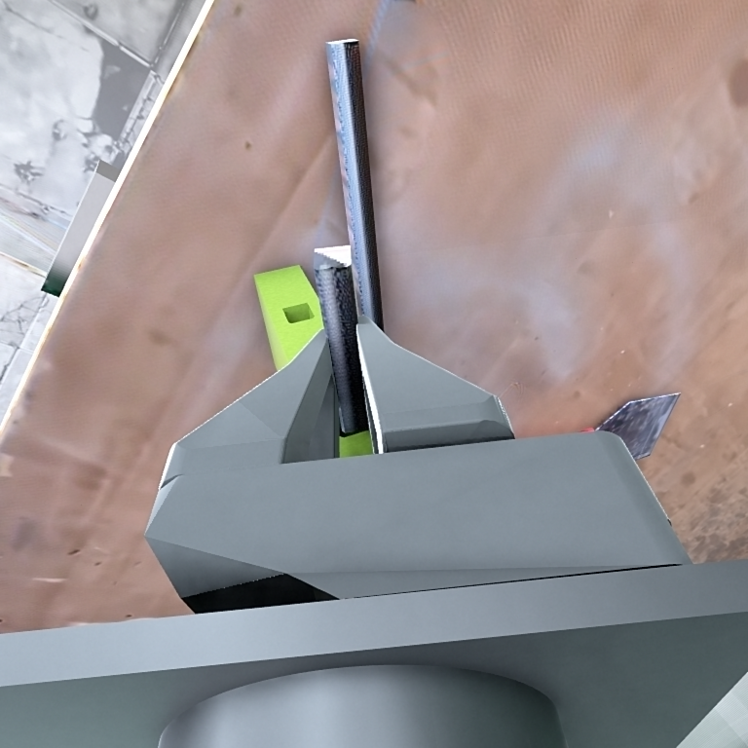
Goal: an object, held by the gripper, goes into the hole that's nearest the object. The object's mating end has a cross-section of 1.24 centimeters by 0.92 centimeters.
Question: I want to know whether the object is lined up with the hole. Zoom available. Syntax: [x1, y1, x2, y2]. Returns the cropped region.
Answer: [270, 290, 460, 480]
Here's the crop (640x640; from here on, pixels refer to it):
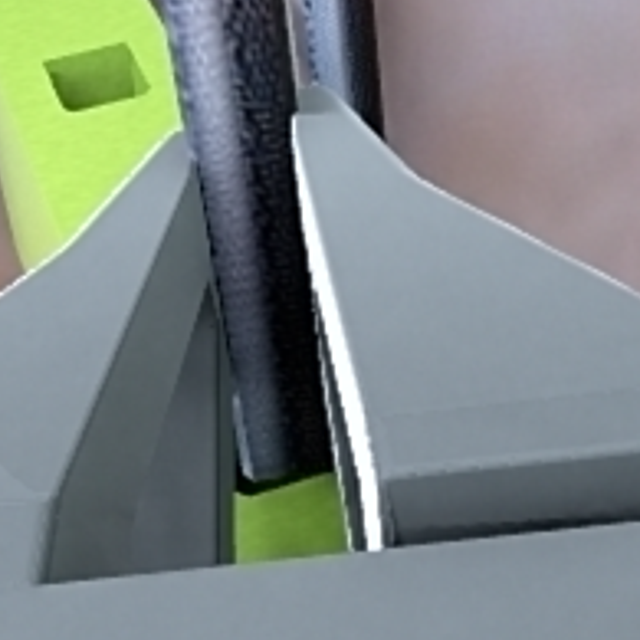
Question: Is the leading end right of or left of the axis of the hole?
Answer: right
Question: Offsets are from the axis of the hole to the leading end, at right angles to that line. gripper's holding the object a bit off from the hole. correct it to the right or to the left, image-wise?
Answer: to the left
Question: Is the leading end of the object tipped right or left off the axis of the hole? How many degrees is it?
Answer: right, 0.6°
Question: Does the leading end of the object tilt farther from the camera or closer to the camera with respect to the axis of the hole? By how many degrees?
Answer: farther, 1.5°
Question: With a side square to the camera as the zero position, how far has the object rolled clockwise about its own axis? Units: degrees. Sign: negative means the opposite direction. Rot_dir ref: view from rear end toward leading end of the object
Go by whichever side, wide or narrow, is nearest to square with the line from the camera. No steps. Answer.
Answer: 4.0
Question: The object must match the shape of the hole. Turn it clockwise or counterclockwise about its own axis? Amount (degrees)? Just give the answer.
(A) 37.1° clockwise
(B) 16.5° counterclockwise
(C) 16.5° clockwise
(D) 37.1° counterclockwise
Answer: B
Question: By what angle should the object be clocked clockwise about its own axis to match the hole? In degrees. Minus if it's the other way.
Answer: -16.5
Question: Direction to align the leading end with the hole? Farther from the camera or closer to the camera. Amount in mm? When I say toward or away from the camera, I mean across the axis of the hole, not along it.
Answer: farther, 1.5 mm
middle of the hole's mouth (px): (272, 434)
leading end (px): (291, 433)
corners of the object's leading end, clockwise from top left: (242, 397), (336, 387), (342, 472), (243, 482)
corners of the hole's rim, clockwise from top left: (194, 405), (304, 373), (353, 465), (237, 500)
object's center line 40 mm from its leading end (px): (238, 74)
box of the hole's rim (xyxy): [194, 373, 353, 500]
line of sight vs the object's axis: 46.9°
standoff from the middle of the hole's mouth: 1.2 mm
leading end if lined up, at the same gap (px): (270, 425)
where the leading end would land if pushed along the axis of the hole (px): (292, 442)
